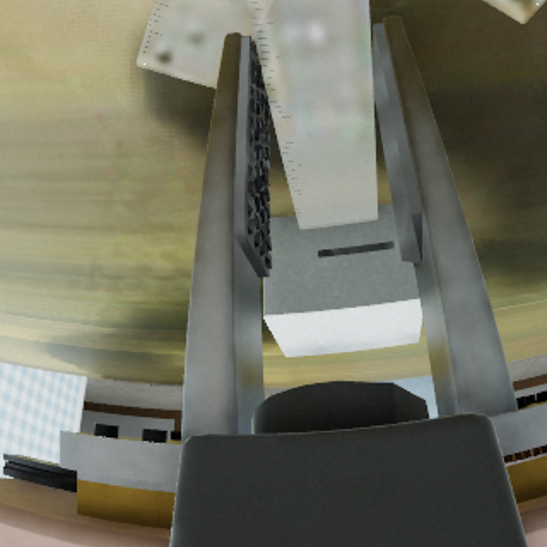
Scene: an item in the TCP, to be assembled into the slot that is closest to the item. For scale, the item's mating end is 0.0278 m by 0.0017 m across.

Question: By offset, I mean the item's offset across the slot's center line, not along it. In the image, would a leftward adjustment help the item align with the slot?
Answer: No
